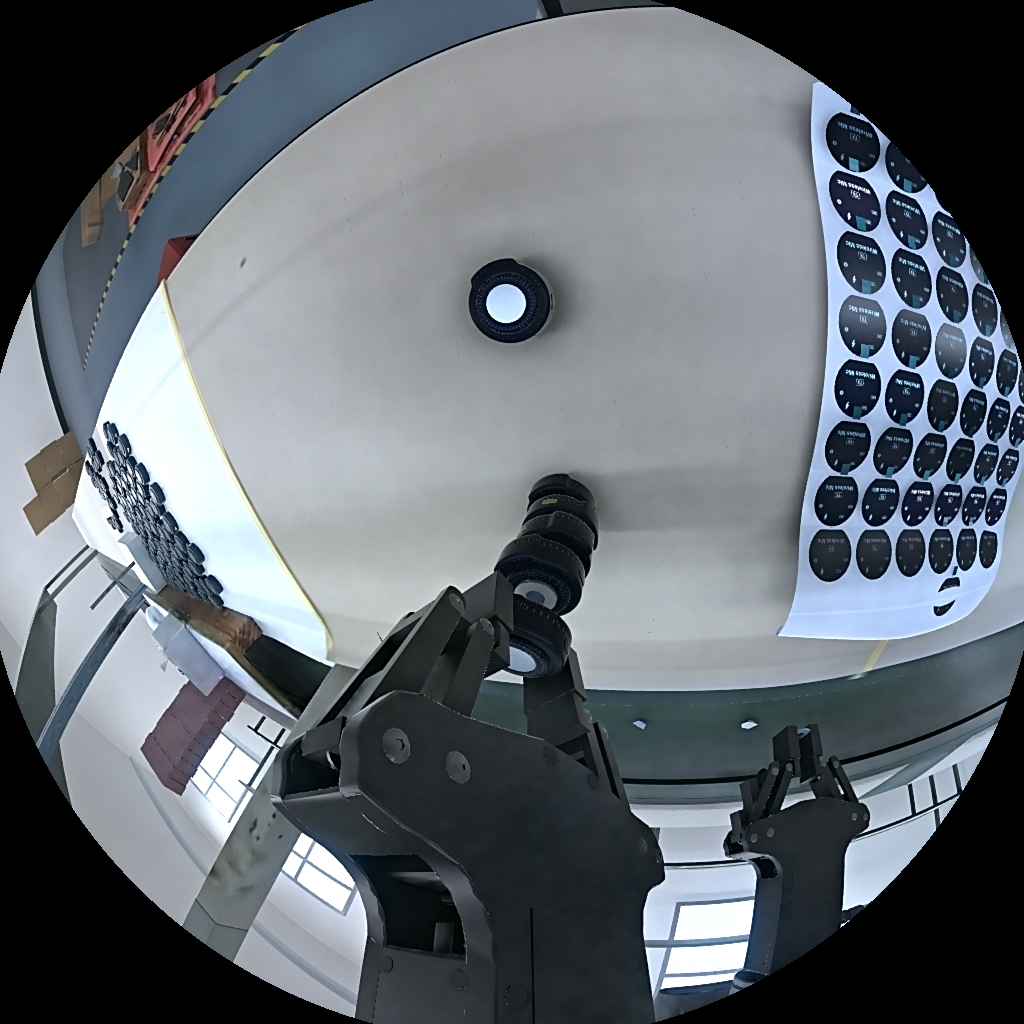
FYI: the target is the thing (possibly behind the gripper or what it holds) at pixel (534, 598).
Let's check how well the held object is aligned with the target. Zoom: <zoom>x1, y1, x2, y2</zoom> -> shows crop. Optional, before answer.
<zoom>460, 530, 610, 680</zoom>
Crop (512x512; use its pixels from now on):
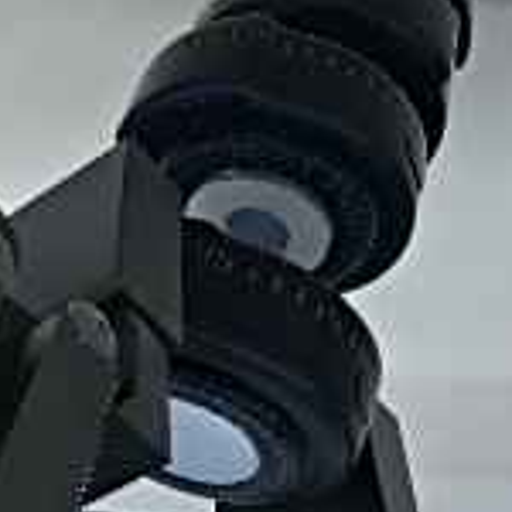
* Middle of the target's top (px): [255, 232]
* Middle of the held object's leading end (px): [222, 327]
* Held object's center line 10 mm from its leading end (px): [184, 415]
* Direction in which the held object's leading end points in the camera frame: [0.35, -0.58, 0.74]
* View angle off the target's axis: 49.0°
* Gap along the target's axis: 11 mm
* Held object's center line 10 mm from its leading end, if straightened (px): [194, 414]
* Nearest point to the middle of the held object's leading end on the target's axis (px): [228, 317]
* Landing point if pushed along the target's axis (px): [249, 242]
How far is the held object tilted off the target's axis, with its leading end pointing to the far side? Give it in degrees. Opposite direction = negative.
-3.7
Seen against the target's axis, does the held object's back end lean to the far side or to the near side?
Far side
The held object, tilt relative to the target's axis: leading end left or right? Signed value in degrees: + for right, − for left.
4.2
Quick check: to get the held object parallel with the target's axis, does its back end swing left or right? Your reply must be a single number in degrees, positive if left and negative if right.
-4.2
